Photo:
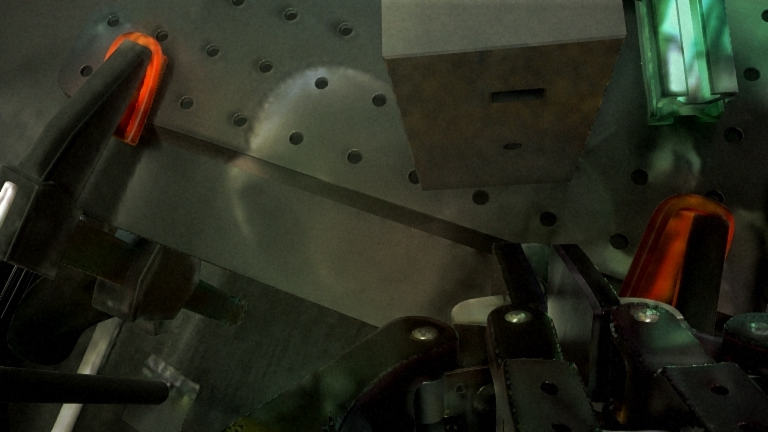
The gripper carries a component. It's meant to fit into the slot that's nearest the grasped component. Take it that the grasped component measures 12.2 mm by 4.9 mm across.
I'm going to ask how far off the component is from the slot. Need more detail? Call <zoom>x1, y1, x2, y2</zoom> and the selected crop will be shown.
<zoom>360, 40, 640, 320</zoom>
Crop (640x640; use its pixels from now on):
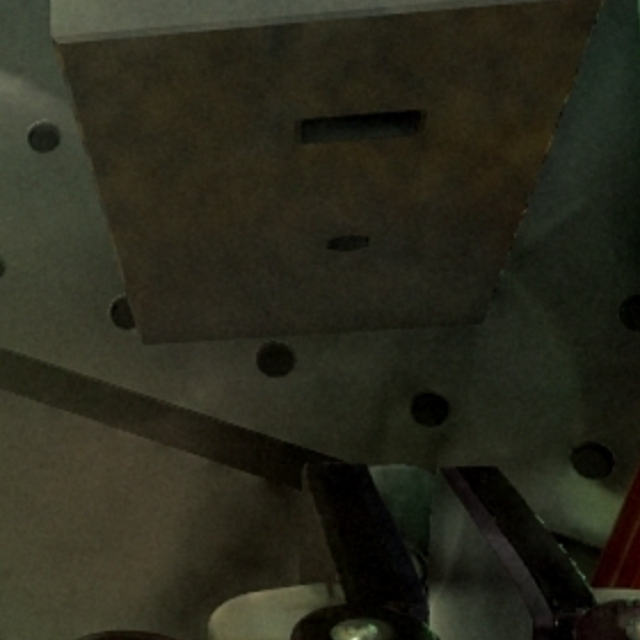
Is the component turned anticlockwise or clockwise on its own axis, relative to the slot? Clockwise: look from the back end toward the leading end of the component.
clockwise
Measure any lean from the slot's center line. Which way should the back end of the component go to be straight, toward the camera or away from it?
Toward the camera, by 3.0°.
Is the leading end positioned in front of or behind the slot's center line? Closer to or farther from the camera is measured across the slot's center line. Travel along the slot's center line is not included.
behind
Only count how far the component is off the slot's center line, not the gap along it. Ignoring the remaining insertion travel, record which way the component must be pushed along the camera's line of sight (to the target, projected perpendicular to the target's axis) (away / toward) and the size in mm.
Toward, 10.2 mm
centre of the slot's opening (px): (359, 127)
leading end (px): (384, 468)
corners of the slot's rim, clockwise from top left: (300, 119), (421, 110), (417, 134), (300, 143)
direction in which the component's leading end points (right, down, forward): [-0.02, -0.97, 0.23]
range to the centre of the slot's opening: 18.3 cm
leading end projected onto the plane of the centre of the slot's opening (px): (360, 164)
